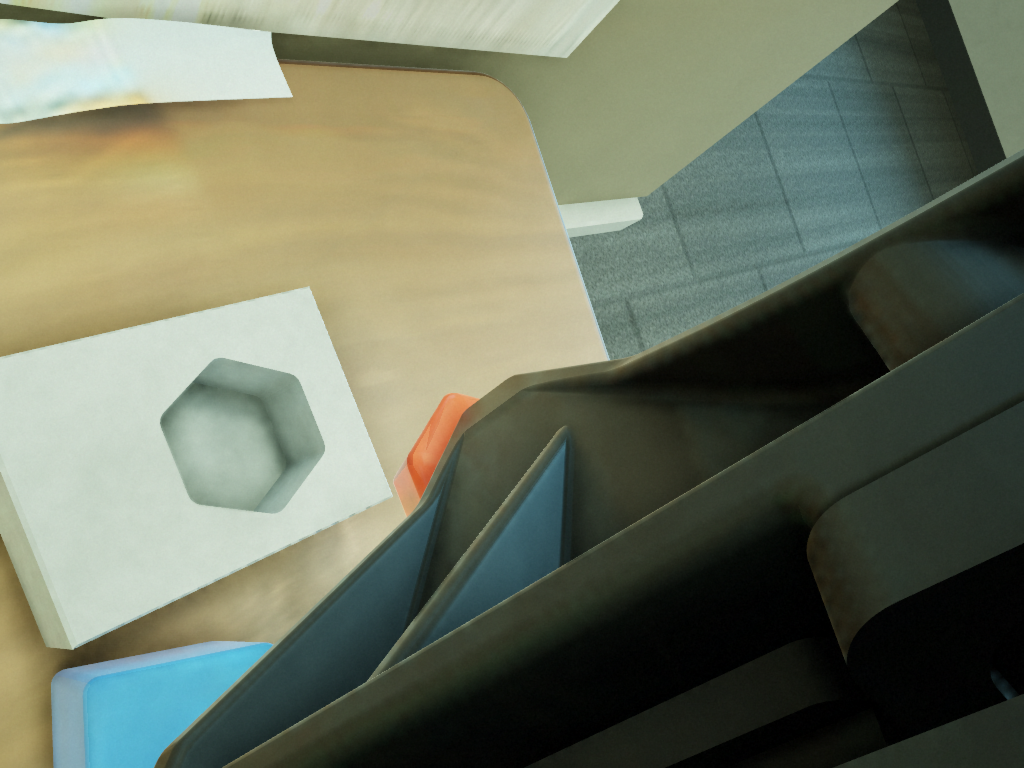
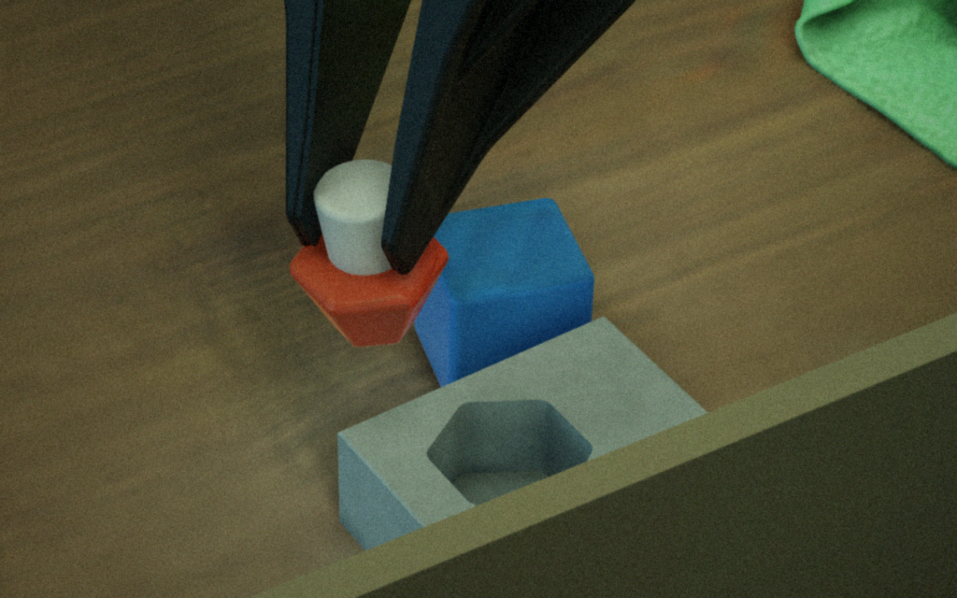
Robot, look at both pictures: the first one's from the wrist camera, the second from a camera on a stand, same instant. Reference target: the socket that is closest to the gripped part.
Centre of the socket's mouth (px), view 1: (247, 435)
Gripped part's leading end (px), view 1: (428, 487)
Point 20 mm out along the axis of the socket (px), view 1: (291, 413)
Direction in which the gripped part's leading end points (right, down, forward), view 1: [-0.67, 0.24, 0.70]
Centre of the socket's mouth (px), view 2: (509, 451)
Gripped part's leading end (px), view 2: (374, 321)
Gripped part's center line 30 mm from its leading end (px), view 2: (362, 196)
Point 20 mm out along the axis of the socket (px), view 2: (513, 372)
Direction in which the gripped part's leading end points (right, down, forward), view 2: [0.05, 0.74, 0.67]
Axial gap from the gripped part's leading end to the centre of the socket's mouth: 0.0249 m
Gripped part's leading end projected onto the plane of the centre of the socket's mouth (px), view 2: (375, 420)
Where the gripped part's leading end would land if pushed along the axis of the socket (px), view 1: (361, 504)
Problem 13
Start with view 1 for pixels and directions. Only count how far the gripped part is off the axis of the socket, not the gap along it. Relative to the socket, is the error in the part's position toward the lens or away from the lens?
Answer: Away from the lens
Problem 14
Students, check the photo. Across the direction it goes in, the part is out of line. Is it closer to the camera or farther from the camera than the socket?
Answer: Farther
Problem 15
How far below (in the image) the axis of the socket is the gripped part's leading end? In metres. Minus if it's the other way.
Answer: 0.0203
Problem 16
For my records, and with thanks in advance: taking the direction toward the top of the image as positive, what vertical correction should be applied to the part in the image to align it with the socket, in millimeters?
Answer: +20.3 mm
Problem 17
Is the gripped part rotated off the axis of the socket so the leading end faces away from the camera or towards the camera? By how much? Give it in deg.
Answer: Towards, 4.1°
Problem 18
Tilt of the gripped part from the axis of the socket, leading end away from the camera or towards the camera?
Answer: Towards
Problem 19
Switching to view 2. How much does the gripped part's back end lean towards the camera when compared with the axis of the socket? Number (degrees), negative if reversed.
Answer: 1.5
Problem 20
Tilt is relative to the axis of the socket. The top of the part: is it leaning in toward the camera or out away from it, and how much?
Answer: In toward the camera, 1.5 degrees
